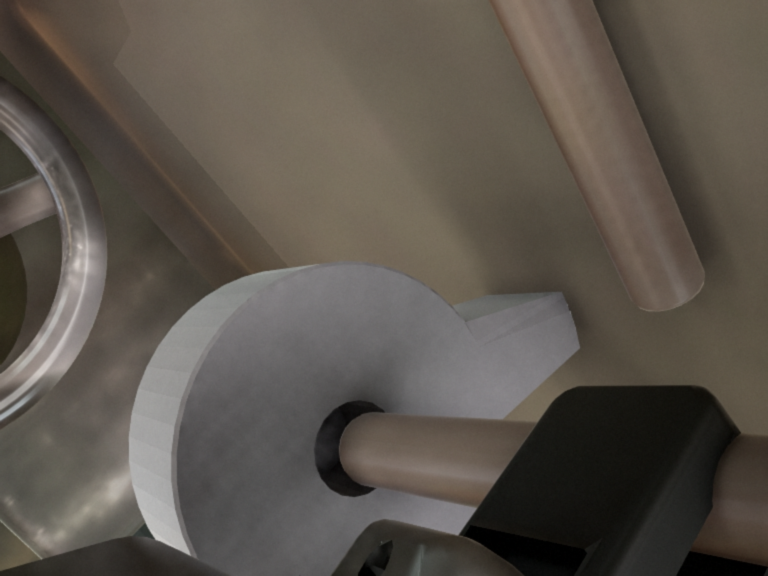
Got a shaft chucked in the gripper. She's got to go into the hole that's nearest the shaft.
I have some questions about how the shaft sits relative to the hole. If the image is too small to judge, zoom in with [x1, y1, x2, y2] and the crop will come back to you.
[240, 266, 550, 576]
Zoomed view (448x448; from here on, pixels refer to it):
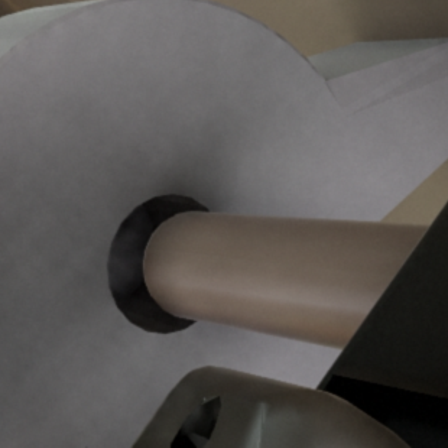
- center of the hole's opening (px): [169, 263]
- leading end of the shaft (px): [185, 263]
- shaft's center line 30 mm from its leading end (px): [347, 284]
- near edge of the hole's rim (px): [109, 248]
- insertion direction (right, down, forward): [-0.53, 0.04, 0.85]
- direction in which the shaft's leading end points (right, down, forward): [-0.53, 0.10, 0.84]

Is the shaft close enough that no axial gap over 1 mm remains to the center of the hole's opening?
yes
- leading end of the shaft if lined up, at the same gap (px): [170, 264]
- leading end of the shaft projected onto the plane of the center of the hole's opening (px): [183, 263]

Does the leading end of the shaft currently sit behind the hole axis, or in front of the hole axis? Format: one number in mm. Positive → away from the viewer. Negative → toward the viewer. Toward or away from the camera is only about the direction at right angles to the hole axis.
+1.9

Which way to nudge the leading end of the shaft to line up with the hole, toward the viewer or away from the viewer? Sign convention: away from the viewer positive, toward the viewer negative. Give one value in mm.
-1.9

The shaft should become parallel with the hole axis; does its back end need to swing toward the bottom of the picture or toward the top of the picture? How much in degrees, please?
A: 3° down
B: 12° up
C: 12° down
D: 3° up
A

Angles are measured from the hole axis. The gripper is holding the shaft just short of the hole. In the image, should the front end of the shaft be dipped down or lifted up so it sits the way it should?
up
